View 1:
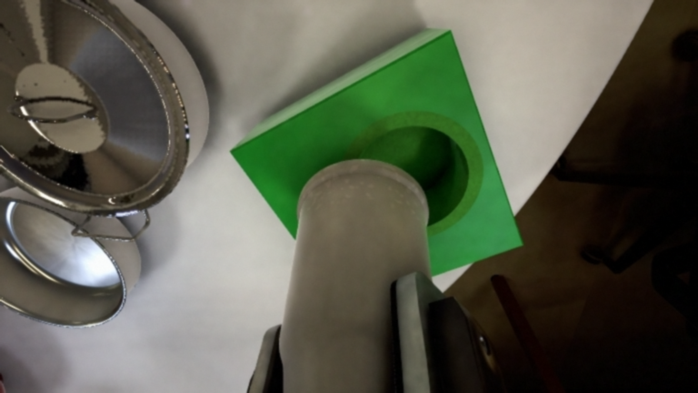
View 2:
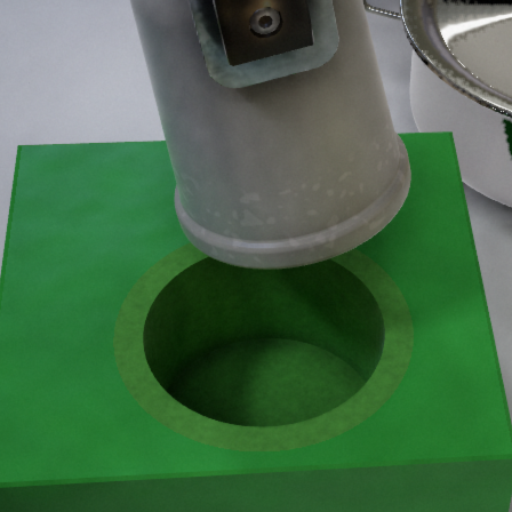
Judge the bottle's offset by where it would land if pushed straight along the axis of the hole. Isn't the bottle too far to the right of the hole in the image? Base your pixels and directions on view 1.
No
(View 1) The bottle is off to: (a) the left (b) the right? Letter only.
a
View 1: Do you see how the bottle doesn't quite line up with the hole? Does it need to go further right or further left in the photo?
It needs to go further right.
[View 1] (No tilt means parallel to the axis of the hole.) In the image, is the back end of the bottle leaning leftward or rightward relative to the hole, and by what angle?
Leftward, 2.9°
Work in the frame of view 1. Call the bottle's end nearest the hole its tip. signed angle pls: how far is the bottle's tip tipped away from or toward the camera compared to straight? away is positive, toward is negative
-12.2°
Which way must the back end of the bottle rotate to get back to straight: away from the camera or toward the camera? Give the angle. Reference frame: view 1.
Toward the camera, 12.2°
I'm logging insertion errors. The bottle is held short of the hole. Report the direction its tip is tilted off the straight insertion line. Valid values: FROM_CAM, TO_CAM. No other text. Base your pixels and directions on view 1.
TO_CAM
